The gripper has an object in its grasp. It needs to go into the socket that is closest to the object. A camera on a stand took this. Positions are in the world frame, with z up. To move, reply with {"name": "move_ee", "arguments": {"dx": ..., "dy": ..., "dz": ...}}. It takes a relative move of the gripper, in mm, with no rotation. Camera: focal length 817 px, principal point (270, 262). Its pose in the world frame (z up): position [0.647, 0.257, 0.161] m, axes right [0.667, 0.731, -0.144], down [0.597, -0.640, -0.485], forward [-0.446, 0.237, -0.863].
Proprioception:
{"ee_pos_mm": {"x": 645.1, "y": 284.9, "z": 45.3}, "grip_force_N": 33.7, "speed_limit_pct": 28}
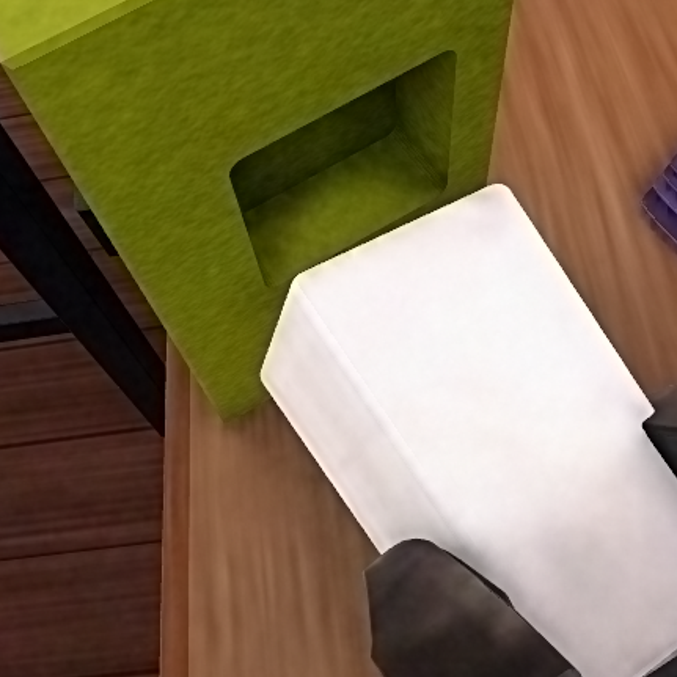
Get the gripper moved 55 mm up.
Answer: {"name": "move_ee", "arguments": {"dx": 0.0, "dy": 0.0, "dz": 55.0}}
